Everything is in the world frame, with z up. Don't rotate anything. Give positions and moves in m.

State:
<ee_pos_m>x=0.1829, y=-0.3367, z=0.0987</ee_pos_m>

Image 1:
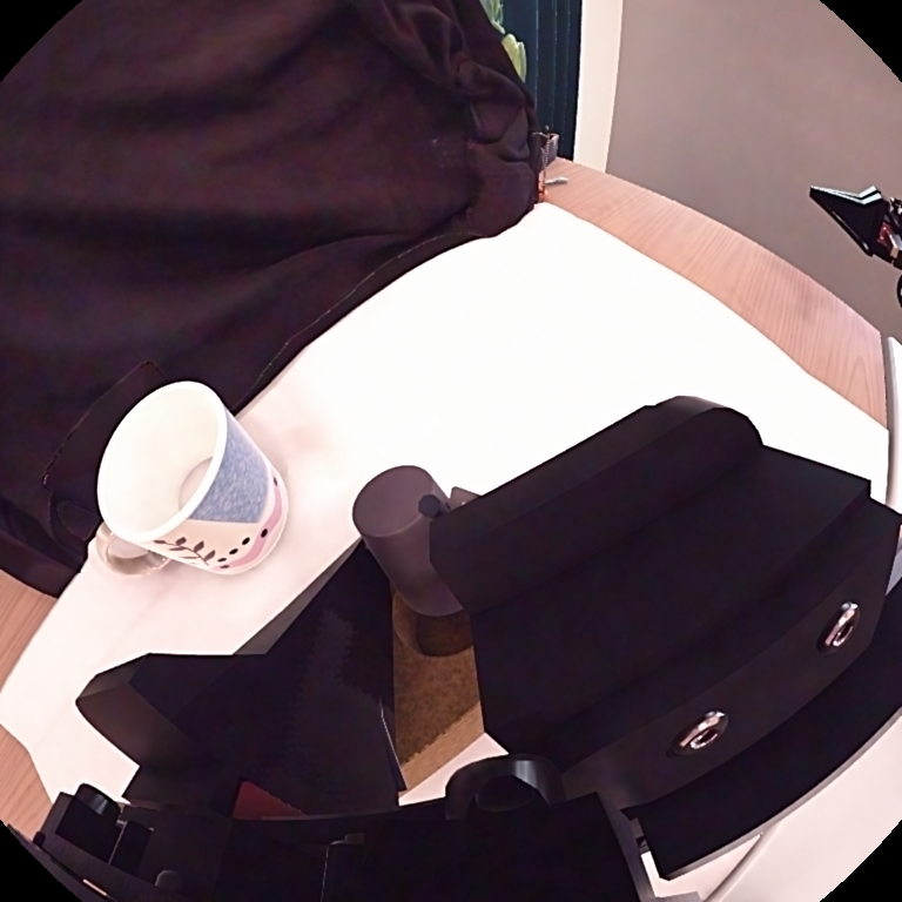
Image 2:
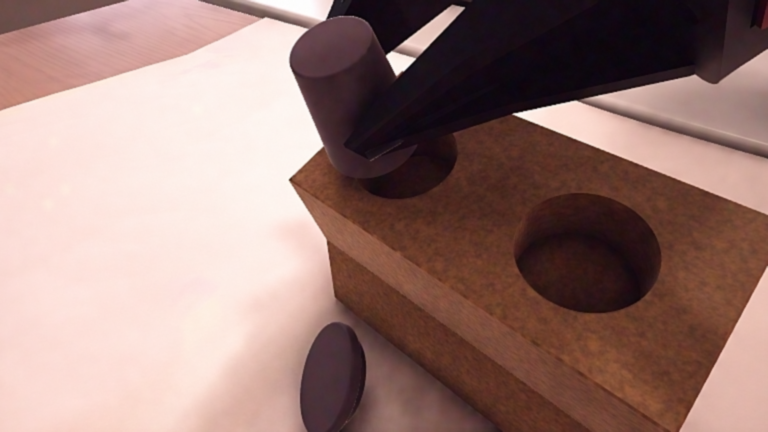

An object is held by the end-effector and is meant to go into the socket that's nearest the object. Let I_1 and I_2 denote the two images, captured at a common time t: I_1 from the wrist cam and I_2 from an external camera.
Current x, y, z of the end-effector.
x=0.1829, y=-0.3367, z=0.0987
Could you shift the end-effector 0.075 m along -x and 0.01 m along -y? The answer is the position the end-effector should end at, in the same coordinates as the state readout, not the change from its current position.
x=0.1079, y=-0.3467, z=0.0987
